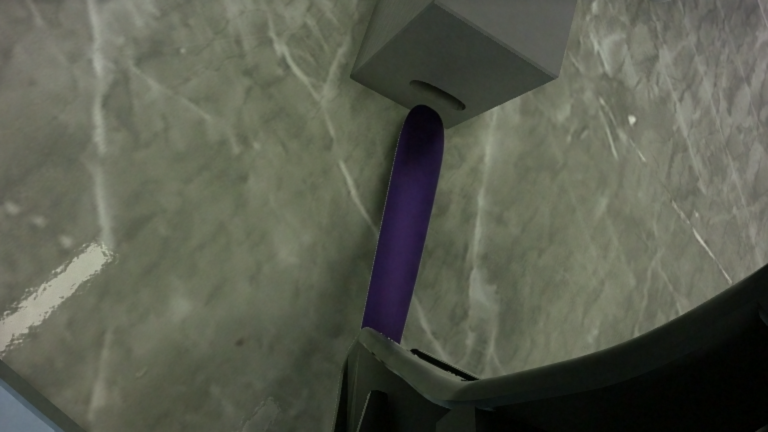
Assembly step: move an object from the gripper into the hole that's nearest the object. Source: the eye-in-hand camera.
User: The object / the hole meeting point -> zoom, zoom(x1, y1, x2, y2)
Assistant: zoom(350, 50, 590, 290)
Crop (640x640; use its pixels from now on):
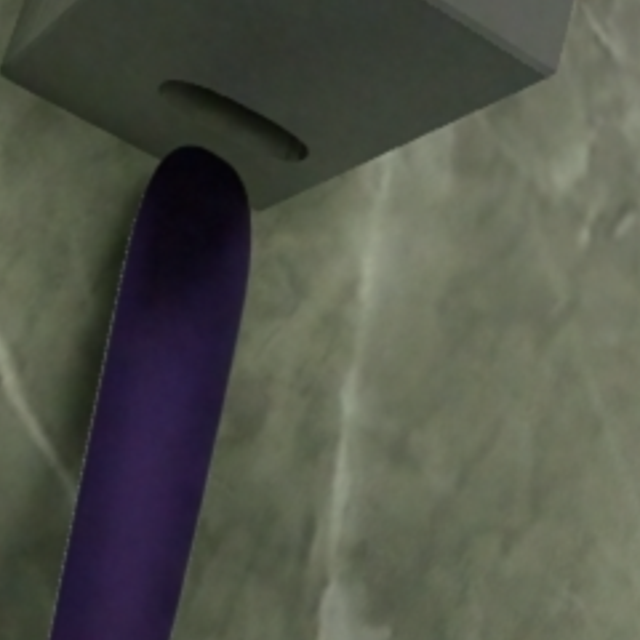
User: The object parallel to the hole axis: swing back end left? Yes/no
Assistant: yes
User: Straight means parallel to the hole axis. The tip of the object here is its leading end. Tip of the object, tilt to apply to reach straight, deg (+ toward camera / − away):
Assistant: 12°
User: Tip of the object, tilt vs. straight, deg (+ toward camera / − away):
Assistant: -12°
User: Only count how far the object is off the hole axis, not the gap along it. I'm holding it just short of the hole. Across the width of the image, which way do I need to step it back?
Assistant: To the right.
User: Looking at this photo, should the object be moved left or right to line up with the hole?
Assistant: It should be moved right.
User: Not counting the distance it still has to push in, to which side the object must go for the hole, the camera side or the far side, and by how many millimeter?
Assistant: To the camera side, 2.6 mm.
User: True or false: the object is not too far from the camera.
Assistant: False
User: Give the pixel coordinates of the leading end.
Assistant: (210, 157)
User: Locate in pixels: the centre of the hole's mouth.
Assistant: (234, 121)
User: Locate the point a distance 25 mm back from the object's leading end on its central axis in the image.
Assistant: (176, 314)
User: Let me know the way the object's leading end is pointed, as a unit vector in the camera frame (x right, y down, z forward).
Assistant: [0.21, -0.87, 0.45]
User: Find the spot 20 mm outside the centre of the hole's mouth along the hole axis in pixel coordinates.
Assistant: (193, 257)
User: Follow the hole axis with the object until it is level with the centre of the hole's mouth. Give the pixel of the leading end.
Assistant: (219, 127)
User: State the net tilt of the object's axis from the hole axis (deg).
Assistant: 13
